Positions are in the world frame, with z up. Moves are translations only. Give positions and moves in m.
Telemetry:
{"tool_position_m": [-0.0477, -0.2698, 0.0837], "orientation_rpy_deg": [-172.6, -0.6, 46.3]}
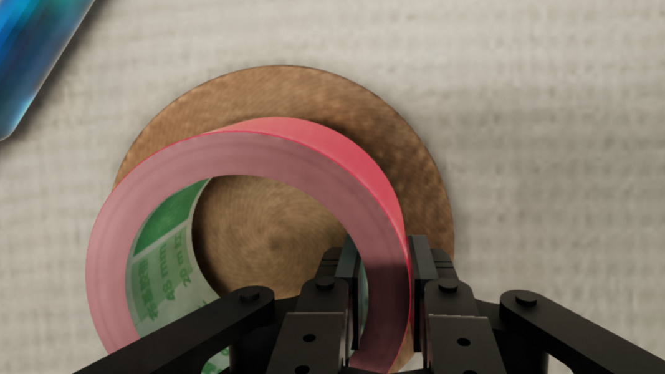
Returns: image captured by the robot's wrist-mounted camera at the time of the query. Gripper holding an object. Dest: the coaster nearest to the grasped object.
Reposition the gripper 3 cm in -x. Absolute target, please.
[-0.0777, -0.2698, 0.0837]
